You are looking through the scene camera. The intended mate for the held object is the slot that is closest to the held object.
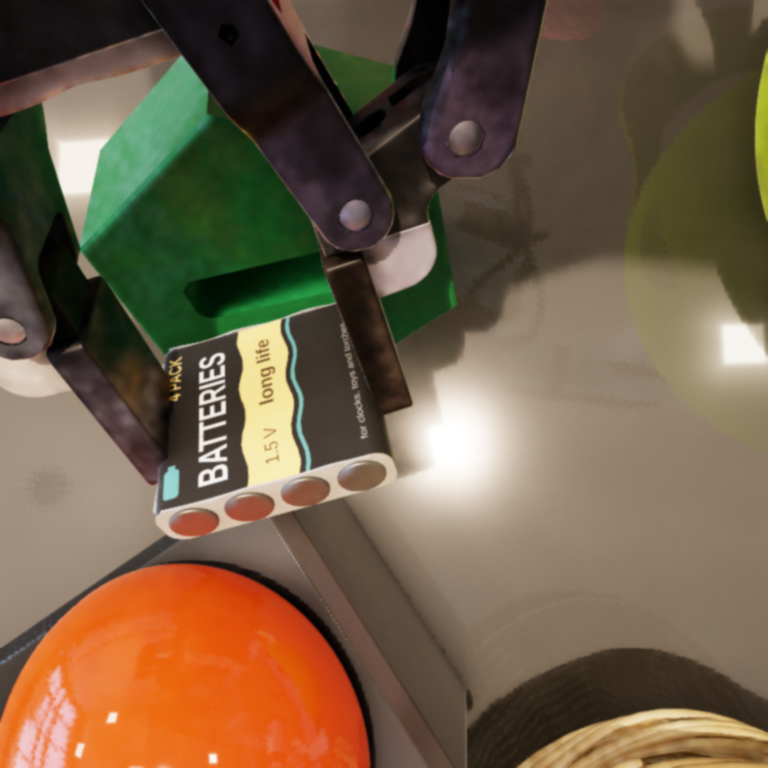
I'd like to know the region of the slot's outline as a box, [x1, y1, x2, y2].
[177, 238, 388, 320]
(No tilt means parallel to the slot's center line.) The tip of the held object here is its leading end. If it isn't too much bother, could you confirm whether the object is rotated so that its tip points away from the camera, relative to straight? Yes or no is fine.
Yes
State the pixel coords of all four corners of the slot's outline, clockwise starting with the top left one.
(177, 284), (377, 238), (388, 278), (202, 320)
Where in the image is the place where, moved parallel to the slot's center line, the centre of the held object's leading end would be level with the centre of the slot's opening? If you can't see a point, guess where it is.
(263, 293)
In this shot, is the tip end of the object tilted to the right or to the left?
It's tilted to the left.
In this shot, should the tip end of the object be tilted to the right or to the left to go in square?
It should be tilted to the right.
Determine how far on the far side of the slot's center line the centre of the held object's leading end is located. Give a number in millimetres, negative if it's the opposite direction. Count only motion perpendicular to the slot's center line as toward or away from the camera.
3.9
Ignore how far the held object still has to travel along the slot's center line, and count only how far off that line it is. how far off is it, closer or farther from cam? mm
farther, 3.9 mm
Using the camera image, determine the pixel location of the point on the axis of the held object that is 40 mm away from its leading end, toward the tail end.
(276, 487)
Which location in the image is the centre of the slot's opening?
(285, 281)
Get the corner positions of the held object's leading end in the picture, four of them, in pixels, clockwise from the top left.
(157, 349), (353, 293), (365, 328), (180, 381)
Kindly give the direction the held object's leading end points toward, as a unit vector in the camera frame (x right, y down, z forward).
[-0.18, -0.74, 0.65]
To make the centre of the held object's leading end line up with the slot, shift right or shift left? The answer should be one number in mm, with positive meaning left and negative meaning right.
-5.2
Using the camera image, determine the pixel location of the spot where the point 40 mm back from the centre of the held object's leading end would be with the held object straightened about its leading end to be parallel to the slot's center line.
(266, 501)
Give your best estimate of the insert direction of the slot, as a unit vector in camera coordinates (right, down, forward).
[-0.11, -0.81, 0.57]
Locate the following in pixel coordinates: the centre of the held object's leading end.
(263, 339)
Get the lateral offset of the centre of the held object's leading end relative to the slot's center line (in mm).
6.5 mm
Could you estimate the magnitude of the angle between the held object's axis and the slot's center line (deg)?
8 degrees
